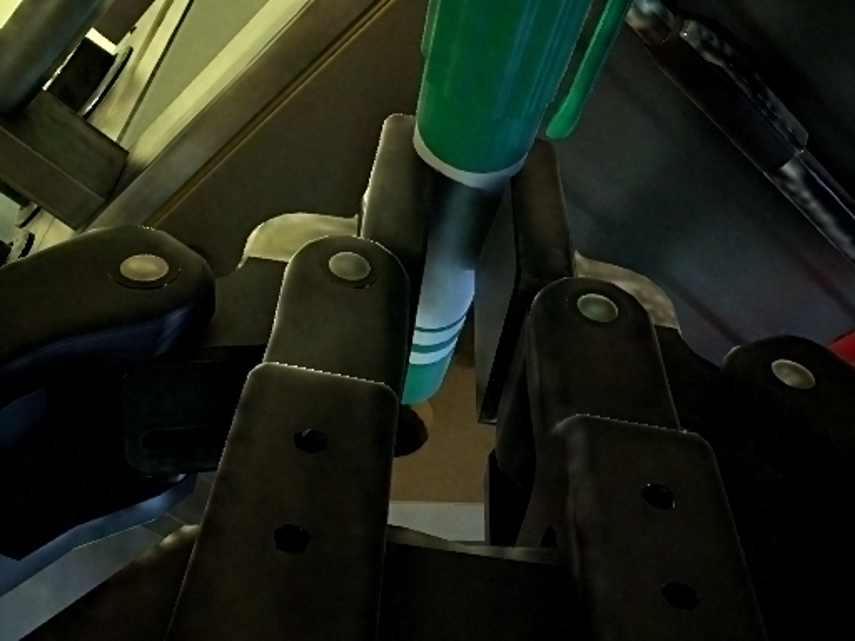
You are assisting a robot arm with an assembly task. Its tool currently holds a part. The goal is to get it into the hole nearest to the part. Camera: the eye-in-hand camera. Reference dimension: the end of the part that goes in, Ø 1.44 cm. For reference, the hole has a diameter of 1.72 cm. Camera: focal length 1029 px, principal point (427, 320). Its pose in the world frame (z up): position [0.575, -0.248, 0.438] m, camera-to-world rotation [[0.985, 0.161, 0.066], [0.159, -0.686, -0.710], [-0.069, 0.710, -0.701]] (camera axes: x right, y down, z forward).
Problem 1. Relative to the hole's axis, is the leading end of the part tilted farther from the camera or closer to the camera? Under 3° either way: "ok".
farther
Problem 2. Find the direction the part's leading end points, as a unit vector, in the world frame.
[0.01, -0.94, -0.35]
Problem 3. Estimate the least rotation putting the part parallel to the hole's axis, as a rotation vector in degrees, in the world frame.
[-4, 0, 0]
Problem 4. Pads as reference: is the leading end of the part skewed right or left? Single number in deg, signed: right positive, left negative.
1
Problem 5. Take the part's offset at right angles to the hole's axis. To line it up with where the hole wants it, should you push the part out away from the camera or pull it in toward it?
Pull in
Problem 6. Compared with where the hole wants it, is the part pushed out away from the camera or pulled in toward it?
Pushed out
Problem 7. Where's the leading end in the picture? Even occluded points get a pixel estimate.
(406, 370)
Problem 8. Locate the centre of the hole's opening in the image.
(392, 417)
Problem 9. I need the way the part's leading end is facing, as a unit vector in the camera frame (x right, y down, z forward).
[-0.12, 0.39, 0.91]
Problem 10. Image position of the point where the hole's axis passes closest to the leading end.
(399, 389)
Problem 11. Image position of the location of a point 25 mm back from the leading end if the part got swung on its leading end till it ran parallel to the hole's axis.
(423, 310)
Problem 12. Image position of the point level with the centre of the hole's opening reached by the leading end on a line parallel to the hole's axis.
(398, 398)
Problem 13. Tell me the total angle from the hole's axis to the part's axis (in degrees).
4
